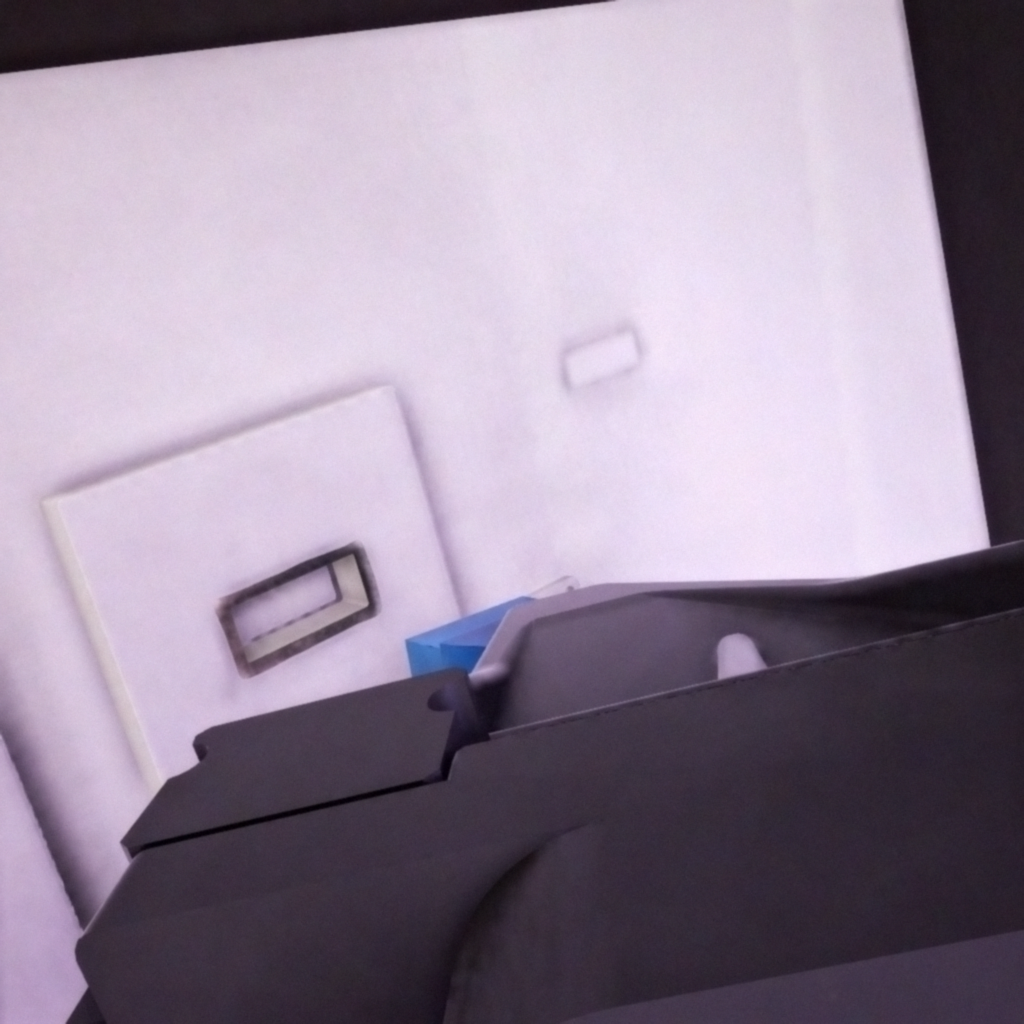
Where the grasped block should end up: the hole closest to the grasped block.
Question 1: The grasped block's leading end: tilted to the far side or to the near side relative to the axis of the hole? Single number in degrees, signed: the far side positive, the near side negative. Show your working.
If it were straight, the grasped block would be seen about 36° from end-on
It's seen about 37° from end-on
Its rear end leans 37 - 36 = 1° to the far side, so its leading end points to the near side
=> -1
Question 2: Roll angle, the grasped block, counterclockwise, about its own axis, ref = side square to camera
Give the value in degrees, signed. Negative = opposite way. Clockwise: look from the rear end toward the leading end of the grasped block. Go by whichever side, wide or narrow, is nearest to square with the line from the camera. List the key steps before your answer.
Across its leading end, its midline runs from [466, 616] to [475, 667]
Square to the camera, that would run from [476, 616] to [464, 668]
So it's rolled about 29° counterclockwise
=> 29
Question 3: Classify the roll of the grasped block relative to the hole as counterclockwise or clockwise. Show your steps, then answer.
Across its leading end, its midline runs from [466, 616] to [475, 667]
Matched to the hole, that would run from [463, 617] to [477, 666]
So it's rolled about 7° clockwise
=> Clockwise
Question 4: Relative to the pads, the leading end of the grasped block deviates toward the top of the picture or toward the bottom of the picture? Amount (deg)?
Up, 1 deg
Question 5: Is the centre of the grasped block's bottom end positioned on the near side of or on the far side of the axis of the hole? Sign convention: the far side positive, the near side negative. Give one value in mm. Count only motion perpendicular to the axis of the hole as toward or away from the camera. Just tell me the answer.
9.5
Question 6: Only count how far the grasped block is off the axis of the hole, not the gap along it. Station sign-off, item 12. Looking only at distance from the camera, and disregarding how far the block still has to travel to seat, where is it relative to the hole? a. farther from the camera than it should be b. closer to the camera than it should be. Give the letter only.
a
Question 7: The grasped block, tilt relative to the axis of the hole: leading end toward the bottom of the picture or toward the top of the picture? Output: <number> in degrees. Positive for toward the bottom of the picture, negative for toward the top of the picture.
0
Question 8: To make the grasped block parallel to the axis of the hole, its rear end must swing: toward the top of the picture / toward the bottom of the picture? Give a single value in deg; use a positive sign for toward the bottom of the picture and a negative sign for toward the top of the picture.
0
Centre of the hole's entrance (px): [303, 606]
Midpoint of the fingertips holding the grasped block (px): [576, 642]
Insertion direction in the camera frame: [-0.61, -0.04, 0.79]
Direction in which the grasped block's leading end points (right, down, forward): [-0.61, -0.05, 0.79]
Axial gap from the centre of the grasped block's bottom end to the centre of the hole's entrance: 26.9 mm
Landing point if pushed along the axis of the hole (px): [362, 617]
